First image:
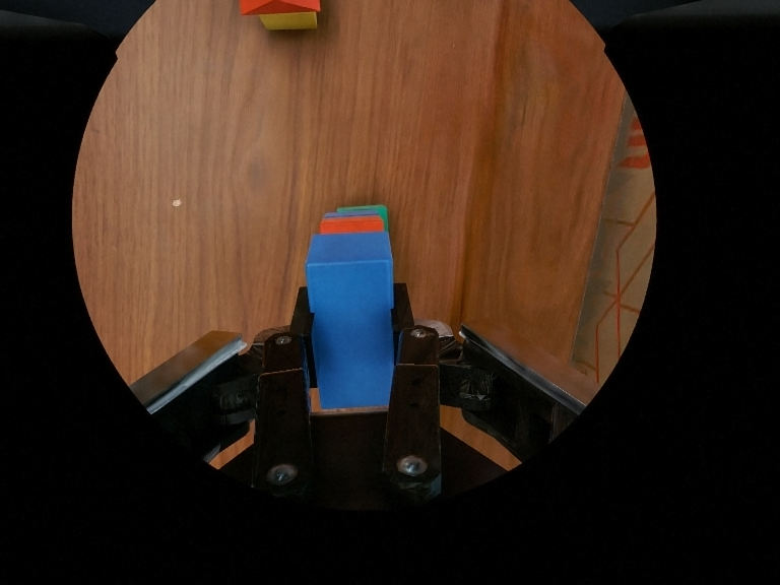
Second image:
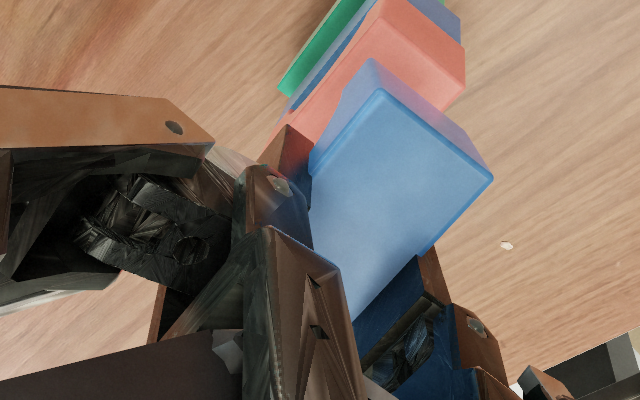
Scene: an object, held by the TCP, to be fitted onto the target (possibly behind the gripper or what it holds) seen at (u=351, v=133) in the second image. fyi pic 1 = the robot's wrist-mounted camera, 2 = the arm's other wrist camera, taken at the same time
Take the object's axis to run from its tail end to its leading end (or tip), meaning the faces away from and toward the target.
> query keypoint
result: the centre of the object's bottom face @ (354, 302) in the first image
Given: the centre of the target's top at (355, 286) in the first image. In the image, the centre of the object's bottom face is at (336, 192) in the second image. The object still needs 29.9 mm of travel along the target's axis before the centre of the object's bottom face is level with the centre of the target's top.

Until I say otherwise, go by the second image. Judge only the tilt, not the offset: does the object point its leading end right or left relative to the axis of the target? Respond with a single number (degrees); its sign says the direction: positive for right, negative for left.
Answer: -6

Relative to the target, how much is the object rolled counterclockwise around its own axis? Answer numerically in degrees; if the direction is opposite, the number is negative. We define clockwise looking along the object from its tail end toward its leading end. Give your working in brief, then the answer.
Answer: Across its leading end, its midline runs from (287, 156) to (382, 226)
Matched to the target, that would run from (287, 157) to (383, 226)
So it's rolled about 0°
Final answer: 0

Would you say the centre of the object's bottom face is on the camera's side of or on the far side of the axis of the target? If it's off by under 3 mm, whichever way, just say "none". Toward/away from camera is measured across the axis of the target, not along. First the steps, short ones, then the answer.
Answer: The second image: leading end at (336, 192), target at (351, 133)
The first image: leading end at (354, 302), target at (355, 286)
Let g be the gap along the axis, d the offset away from the second image's camera, and s the offset to the right in the second image
s ≈ 0.5 mm
In the second image it looks 14.2 mm out along the axis: 0.46 g + 0.89 d = 14.2
In the first image it looks 6.2 mm out along the axis: 0.21 g - 0.89 d + 0.4 s = 6.2
Solving: g = 30.1 mm, d = 0.4 mm
Final answer: none

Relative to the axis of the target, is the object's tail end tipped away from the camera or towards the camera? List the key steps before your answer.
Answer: Leading end at (336, 192)
20 mm back along its center line: (336, 228)
If it were straight, that would be at (321, 241)
The difference has a component of 14.9 px towards the camera
At about 3.85 px/mm, that's 14.9 / 3.85 = 3.9 mm
Its tail end leans asin(3.9 / 20) = 11° that way, so its leading end points away from the camera
Final answer: Towards
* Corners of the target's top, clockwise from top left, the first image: (318, 223), (384, 219), (390, 346), (328, 351)
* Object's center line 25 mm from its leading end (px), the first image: (354, 334)
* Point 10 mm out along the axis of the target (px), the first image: (355, 291)
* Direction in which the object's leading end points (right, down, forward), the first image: [-0.06, -0.44, 0.90]
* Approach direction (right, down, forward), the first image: [-0.08, -0.23, 0.97]
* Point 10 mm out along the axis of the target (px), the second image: (346, 150)
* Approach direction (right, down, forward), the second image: [0.17, -0.53, 0.83]
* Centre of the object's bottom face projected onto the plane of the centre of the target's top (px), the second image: (352, 135)
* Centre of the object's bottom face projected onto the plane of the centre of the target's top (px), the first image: (354, 286)
